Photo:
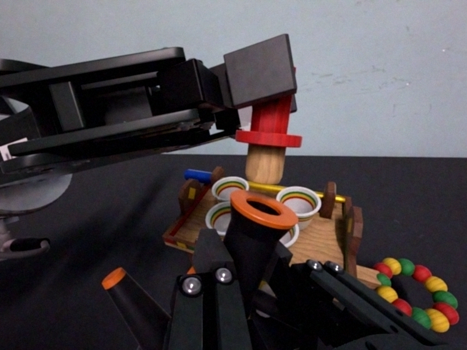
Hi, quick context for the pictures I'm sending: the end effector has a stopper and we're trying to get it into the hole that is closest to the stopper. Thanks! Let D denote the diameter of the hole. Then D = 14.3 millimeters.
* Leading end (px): (262, 180)
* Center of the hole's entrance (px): (264, 204)
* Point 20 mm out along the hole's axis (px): (282, 157)
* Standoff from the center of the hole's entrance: 8.9 mm
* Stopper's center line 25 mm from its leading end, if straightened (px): (287, 116)
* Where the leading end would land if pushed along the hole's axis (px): (254, 201)
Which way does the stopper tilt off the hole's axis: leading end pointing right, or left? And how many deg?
Right, 13 degrees
